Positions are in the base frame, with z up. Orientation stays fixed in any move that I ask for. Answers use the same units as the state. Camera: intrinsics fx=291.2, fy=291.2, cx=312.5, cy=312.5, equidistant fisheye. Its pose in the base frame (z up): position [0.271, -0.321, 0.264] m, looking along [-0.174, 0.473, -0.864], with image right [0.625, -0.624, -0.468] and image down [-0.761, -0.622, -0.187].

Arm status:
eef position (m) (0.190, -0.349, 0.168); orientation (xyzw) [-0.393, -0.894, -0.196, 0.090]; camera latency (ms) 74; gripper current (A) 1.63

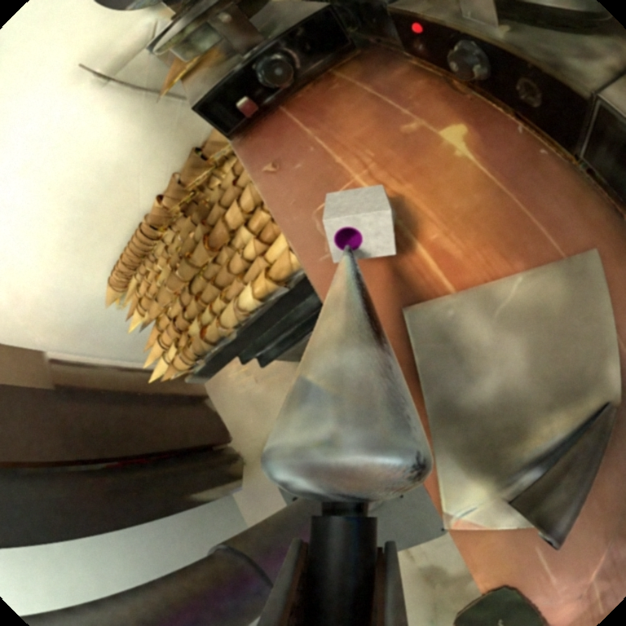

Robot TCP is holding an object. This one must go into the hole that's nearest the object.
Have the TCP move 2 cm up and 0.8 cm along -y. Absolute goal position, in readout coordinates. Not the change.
(0.190, -0.357, 0.188)
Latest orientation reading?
[-0.393, -0.894, -0.196, 0.090]
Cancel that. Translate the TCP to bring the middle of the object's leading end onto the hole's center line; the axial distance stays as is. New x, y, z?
(0.192, -0.349, 0.170)
